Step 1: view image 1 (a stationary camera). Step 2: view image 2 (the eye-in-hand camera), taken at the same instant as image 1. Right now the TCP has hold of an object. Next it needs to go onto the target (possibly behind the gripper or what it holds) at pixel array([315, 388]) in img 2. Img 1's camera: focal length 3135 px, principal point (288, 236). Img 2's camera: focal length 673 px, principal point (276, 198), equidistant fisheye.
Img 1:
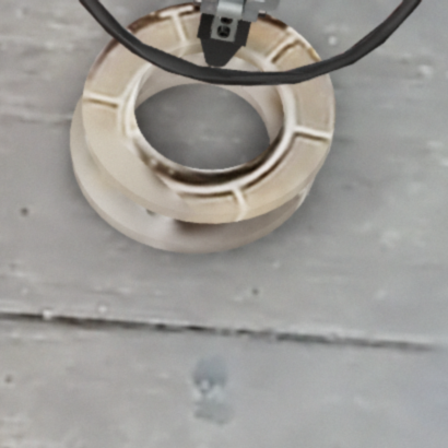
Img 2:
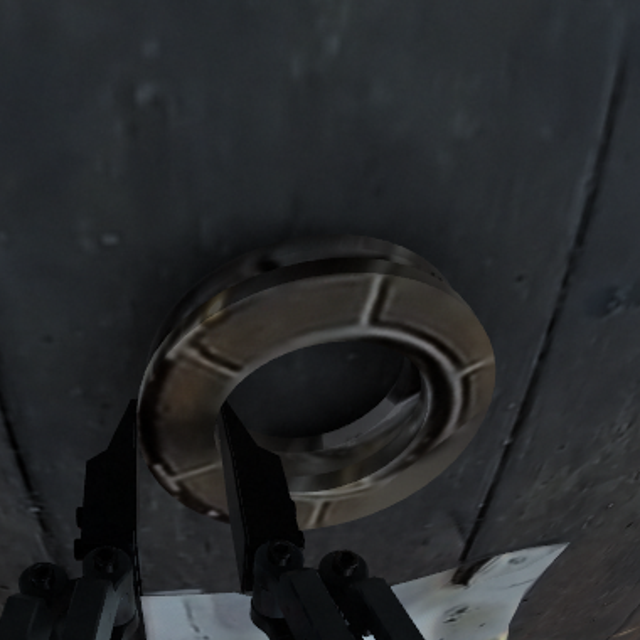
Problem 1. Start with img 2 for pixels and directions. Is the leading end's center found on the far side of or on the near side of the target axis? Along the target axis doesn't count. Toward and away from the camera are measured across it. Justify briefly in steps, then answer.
Img 2: leading end at (319, 408), target at (315, 388)
Img 1: leading end at (209, 115), target at (195, 136)
Let g be the gap along the axis, d the offset away from img 2's camera, and s the offset to the right in img 2
s ≈ -0.7 mm
In img 2 it looks 6.0 mm out along the axis: 0.72 g + 0.69 d = 6.0
In img 1 it looks 5.5 mm across the axis (right is positive): -0.98 d + 0.18 s = 5.5
Solving: g = 13.8 mm, d = -5.7 mm
Answer: near side

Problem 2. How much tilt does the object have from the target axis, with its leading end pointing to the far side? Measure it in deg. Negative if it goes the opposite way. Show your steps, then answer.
If it were straight, the object would be seen about 48° from end-on
It's seen about 47° from end-on
Its rear end leans 48 - 47 = 1° to the near side, so its leading end points to the far side
Answer: 1
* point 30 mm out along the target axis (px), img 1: (195, 97)
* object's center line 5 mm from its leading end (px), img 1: (209, 108)
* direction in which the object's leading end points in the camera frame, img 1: [-0.04, 0.51, 0.86]
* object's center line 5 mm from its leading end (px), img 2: (322, 420)
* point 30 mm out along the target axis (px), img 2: (337, 461)
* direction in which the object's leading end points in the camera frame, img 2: [-0.16, -0.46, 0.88]
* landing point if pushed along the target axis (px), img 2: (309, 376)
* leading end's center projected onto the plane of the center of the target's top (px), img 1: (209, 133)

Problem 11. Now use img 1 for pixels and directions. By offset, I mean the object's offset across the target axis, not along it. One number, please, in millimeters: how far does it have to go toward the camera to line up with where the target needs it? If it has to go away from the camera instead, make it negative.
+1.8 mm
